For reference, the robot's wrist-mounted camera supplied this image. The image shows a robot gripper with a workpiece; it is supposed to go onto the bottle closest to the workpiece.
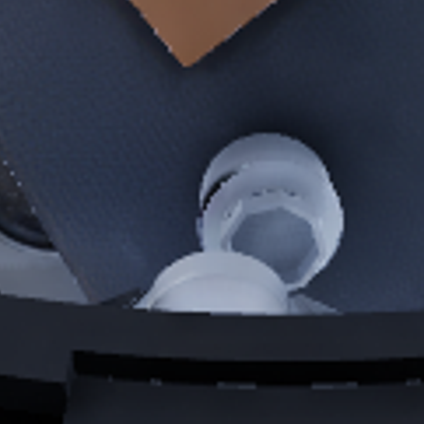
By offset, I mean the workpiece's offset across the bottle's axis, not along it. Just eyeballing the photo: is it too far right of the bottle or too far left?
It's too far left.
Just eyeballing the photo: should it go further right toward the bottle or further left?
It should go further right.
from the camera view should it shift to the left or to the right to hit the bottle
to the right
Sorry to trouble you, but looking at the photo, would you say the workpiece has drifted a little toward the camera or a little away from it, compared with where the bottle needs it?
away
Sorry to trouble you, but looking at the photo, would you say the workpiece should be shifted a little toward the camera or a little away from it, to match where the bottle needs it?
toward
